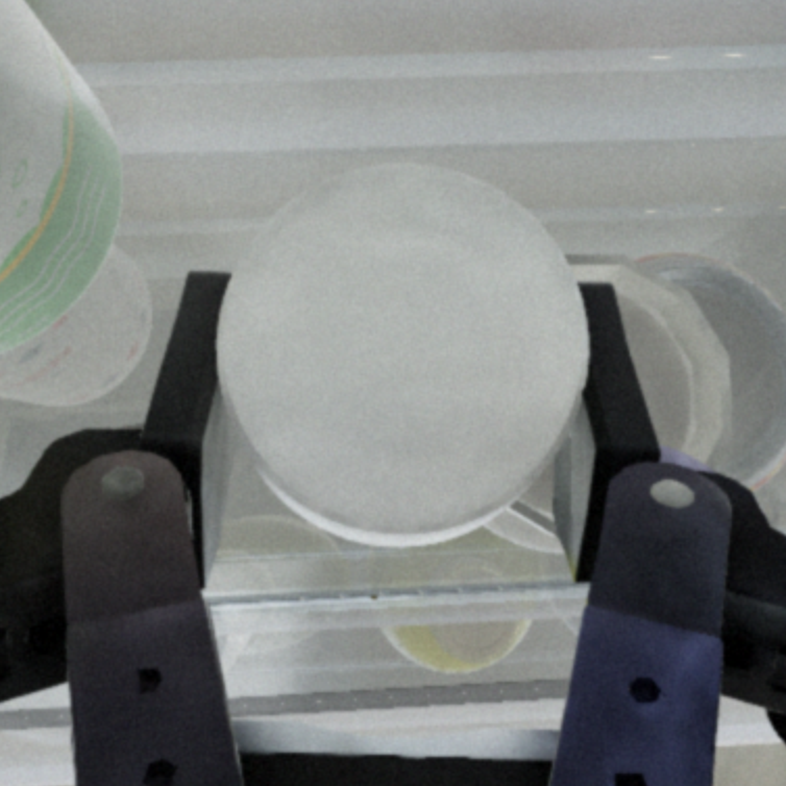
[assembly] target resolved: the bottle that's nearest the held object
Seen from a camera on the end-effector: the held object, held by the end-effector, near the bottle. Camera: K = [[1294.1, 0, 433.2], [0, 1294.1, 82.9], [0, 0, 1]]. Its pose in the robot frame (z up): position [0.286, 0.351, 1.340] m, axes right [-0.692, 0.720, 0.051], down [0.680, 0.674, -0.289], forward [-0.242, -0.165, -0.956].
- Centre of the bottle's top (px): [594, 393]
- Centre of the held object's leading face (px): [400, 366]
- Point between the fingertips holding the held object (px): [400, 319]
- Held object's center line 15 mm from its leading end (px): [403, 343]
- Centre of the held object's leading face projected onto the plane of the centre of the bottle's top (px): [399, 370]

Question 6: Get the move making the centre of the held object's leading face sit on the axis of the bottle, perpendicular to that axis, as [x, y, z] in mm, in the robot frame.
[-16.0, 20.9, 0.0]

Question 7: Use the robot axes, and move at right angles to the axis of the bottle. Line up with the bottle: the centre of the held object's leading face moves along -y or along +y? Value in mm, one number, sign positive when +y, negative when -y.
21

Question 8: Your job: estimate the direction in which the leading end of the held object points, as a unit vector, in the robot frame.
[0.07, 0.07, -0.99]

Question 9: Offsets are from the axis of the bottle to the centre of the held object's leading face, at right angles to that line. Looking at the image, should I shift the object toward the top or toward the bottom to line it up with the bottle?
Shift it toward the bottom of the image.

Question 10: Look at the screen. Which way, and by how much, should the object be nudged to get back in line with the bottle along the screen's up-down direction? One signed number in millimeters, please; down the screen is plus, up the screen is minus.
+3 mm

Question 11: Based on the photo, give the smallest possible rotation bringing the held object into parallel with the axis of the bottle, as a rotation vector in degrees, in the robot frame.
[-4, 4, 0]

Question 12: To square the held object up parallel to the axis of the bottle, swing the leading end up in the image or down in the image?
Up

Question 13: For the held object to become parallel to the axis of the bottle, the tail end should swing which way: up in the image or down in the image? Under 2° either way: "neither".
Down
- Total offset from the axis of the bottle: 26 mm
